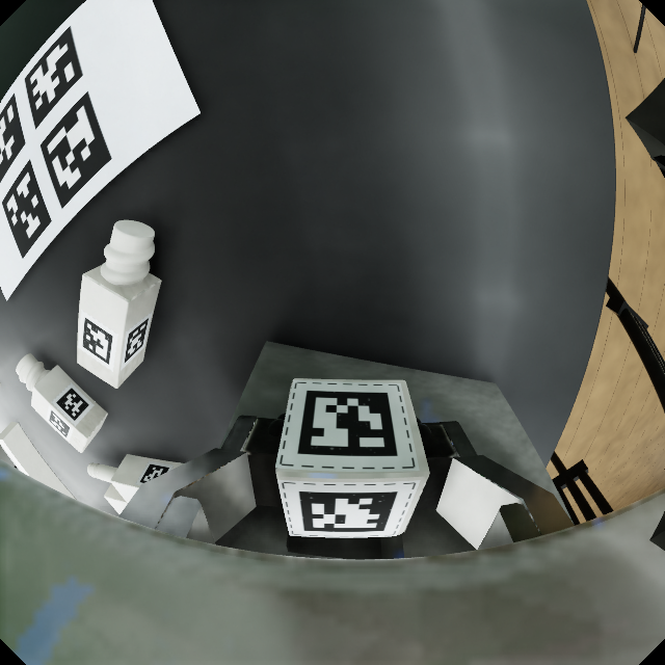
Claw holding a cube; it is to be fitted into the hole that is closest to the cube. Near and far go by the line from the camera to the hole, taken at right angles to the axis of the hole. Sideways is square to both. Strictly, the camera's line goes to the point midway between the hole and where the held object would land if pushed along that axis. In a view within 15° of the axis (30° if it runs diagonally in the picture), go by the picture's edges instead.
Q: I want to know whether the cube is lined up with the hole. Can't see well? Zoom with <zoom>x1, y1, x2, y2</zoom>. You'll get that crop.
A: <zoom>200, 415, 450, 665</zoom>
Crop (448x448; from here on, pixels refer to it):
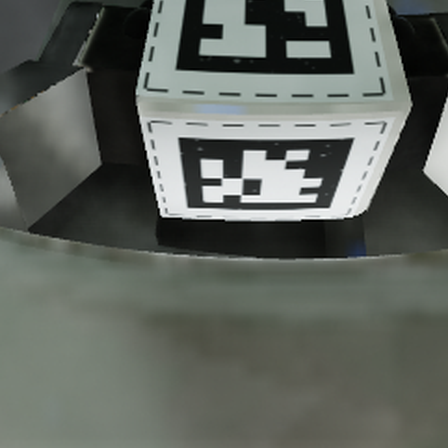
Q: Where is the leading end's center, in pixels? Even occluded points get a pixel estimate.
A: [261, 137]
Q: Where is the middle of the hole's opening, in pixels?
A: [264, 169]
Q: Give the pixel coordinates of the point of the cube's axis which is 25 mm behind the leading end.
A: [270, 35]
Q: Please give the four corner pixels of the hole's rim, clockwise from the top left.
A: [177, 81], [348, 104], [367, 262], [153, 244]
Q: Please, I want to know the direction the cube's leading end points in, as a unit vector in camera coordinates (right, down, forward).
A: [-0.02, 0.87, 0.49]
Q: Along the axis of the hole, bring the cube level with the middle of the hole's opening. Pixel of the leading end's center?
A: [255, 150]
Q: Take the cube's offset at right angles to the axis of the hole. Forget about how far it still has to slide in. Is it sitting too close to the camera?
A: No
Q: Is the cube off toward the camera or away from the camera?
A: away from the camera
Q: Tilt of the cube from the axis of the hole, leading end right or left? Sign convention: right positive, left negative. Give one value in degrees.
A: 8.8
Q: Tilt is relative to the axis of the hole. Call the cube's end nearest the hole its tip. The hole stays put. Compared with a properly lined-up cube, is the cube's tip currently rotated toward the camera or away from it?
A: The tip is rotated 6.0° away from the camera.
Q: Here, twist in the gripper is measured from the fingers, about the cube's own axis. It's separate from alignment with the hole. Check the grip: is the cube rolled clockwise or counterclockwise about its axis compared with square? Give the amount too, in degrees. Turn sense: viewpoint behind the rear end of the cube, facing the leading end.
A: counterclockwise, 1.5°
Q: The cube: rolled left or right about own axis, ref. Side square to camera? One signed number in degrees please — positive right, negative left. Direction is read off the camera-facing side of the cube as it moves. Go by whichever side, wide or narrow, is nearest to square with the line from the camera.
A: 5.2
